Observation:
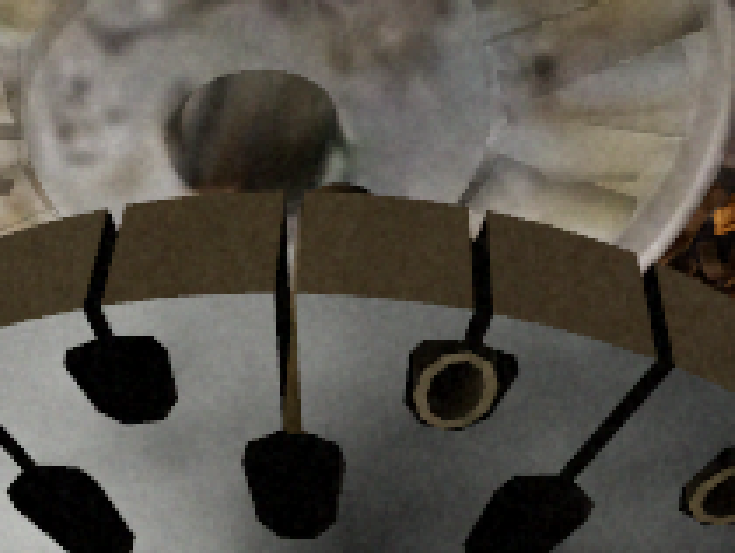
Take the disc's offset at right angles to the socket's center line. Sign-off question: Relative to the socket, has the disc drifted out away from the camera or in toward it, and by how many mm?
Out away from the camera, 14.3 mm
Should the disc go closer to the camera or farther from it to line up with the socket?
Closer
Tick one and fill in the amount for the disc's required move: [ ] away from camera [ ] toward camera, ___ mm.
Toward camera, 14.3 mm
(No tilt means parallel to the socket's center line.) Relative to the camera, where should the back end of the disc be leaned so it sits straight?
Away from the camera
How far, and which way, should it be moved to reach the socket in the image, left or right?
10.8 mm left
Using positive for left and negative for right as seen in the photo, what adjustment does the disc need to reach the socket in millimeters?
+10.8 mm
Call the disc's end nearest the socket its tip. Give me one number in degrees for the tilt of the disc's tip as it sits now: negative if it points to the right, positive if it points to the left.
-5.7°
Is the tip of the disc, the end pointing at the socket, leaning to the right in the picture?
Yes
